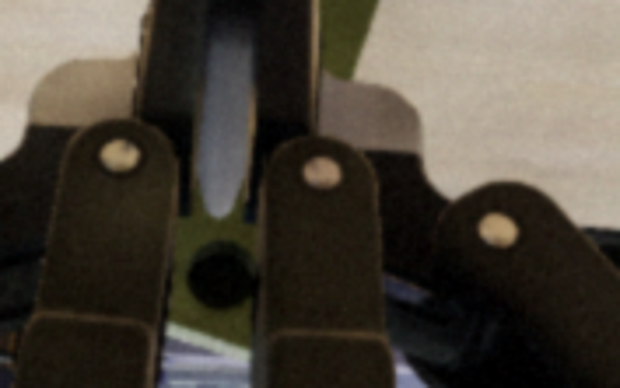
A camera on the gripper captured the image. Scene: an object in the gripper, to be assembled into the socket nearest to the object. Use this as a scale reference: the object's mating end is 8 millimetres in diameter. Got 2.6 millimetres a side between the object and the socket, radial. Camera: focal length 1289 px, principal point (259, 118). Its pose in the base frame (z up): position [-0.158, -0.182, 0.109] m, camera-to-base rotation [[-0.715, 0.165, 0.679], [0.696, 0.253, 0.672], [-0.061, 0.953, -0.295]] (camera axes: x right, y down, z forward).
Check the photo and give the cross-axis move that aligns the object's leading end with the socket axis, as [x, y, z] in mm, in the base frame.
[-1.2, 1.3, 7.5]
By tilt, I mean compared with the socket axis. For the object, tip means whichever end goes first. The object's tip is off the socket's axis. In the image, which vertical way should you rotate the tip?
Up
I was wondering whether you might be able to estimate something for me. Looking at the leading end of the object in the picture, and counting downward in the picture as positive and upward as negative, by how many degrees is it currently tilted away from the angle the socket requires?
+18°
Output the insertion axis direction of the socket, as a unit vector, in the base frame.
[0.74, 0.67, 0.00]
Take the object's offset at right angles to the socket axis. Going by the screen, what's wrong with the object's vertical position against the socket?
It's high
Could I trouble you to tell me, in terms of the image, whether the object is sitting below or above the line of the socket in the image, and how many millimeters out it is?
Above, 7.6 mm
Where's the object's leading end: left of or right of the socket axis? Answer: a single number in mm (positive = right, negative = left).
-1.4
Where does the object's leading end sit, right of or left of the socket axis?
left
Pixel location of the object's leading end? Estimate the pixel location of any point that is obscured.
(218, 208)
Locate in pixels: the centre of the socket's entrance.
(221, 274)
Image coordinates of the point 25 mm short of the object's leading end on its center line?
(222, 125)
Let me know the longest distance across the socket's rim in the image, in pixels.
71
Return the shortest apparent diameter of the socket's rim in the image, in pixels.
70
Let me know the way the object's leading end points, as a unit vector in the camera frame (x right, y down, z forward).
[-0.05, 0.57, 0.82]
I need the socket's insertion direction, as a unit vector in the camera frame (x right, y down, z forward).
[-0.06, 0.29, 0.95]
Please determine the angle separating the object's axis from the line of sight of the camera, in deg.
31
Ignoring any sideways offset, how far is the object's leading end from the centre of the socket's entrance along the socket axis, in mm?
Can't tell exactly when looking along the axis: roughly 0 to 26 mm. A side view would help.
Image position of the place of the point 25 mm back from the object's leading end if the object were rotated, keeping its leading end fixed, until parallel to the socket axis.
(222, 171)
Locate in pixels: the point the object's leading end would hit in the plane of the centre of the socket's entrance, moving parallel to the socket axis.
(215, 234)
